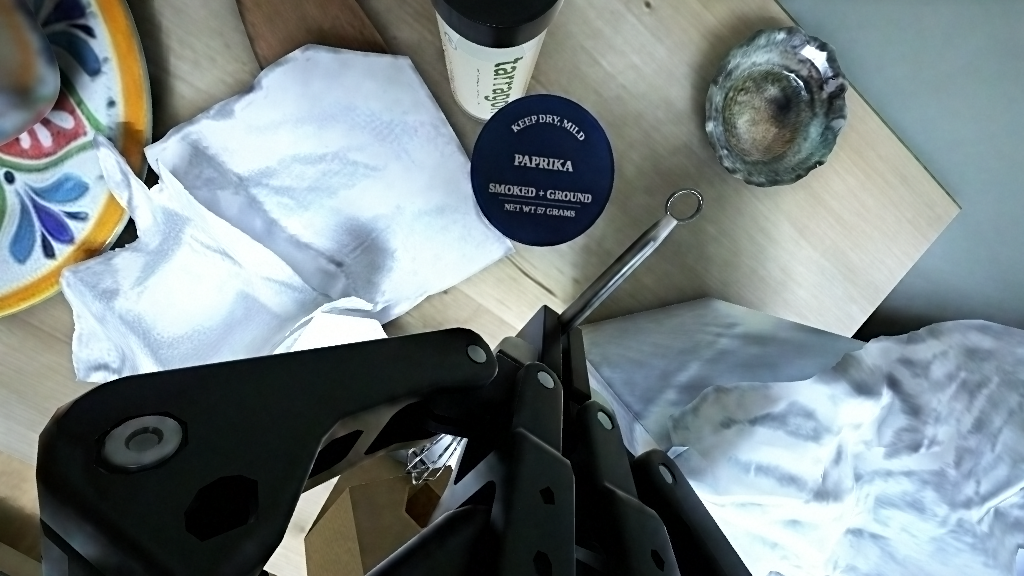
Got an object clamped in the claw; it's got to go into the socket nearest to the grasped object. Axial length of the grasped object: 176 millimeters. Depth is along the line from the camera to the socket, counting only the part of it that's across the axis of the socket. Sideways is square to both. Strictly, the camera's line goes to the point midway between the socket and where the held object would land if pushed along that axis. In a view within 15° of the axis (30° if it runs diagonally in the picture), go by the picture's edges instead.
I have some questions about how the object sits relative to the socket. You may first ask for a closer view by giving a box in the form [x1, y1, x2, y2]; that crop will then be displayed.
[300, 360, 480, 540]
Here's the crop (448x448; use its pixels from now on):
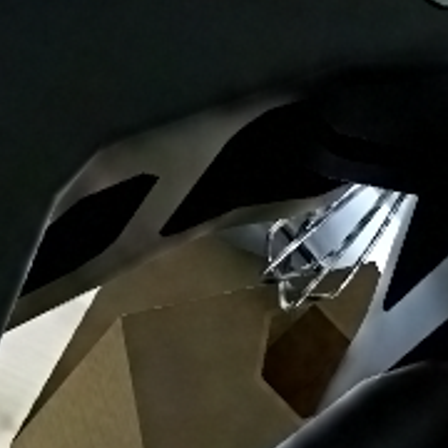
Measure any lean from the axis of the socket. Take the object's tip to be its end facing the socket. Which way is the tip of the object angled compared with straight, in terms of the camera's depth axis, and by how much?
Away from the camera, 8.8°
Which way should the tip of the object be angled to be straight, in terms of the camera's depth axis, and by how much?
Toward the camera, 8.8°
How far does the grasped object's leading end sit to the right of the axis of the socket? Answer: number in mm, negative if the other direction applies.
-14
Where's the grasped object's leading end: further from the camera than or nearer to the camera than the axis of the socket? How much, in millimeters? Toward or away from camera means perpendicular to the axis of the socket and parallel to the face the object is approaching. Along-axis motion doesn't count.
2 mm further
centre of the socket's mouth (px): [309, 359]
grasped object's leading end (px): [280, 283]
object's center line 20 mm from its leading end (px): [327, 238]
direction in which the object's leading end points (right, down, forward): [-0.58, 0.69, 0.44]
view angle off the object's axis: 32.5°
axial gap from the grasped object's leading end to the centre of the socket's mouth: 5 mm
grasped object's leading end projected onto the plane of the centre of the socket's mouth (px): [268, 296]
